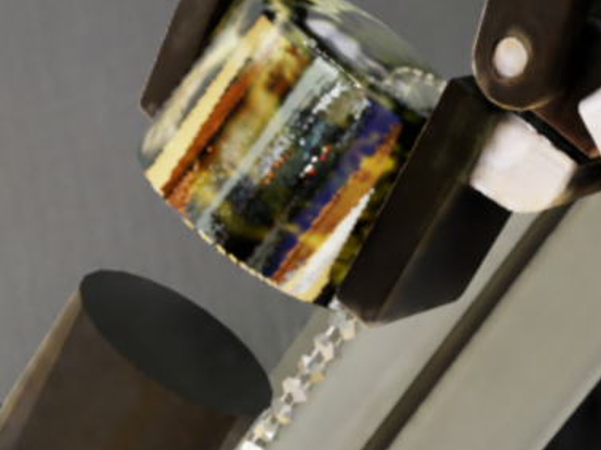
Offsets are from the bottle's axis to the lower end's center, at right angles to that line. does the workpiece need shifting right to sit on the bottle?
yes
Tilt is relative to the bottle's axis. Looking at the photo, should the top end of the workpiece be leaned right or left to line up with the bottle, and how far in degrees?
Left, 3.2°
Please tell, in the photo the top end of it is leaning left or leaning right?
right
